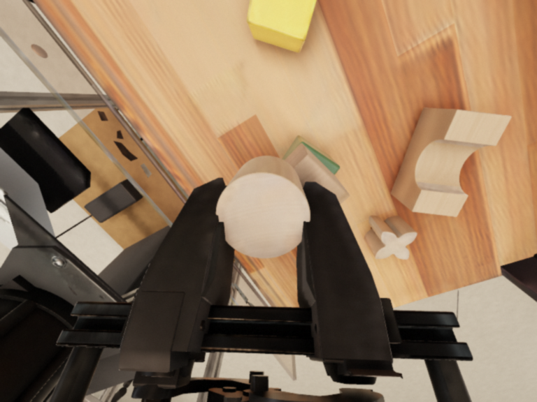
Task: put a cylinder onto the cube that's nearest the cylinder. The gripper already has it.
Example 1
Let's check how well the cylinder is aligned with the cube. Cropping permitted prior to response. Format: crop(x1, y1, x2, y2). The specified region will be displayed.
crop(150, 60, 400, 310)
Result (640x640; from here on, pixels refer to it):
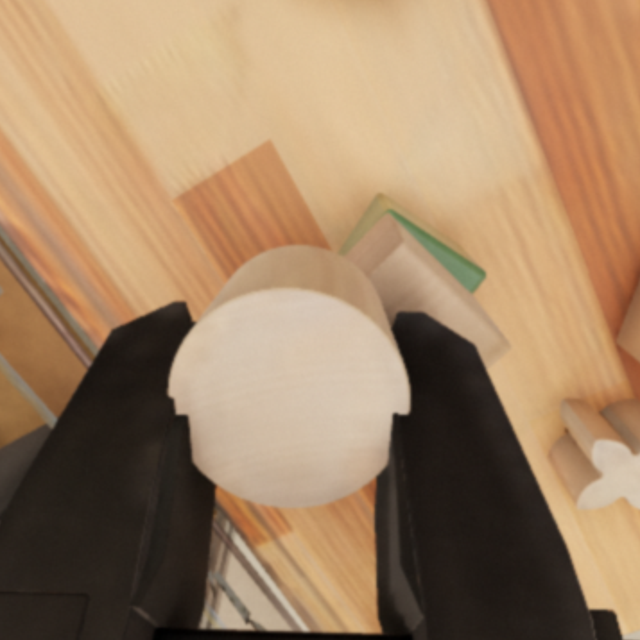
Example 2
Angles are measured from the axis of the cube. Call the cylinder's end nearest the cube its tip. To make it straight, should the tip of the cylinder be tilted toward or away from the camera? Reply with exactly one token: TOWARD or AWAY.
TOWARD
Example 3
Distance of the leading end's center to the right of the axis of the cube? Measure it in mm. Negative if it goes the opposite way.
-17.6
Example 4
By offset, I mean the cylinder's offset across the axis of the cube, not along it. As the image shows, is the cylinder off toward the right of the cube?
No
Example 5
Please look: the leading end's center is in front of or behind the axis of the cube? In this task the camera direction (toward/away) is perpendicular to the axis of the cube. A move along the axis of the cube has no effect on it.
in front
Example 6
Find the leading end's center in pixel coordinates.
(299, 329)
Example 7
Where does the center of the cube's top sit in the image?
(402, 349)
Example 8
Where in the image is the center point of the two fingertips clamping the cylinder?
(296, 358)
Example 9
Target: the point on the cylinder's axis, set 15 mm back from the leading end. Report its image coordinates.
(294, 361)
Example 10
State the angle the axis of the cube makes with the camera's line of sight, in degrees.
24.9
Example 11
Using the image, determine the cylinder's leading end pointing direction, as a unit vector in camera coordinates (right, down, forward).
[0.04, -0.35, 0.94]
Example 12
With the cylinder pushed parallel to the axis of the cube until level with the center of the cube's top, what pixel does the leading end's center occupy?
(302, 306)
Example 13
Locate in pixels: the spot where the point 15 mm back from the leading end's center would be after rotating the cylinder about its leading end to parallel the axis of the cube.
(294, 369)
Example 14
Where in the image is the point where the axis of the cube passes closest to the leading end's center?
(411, 377)
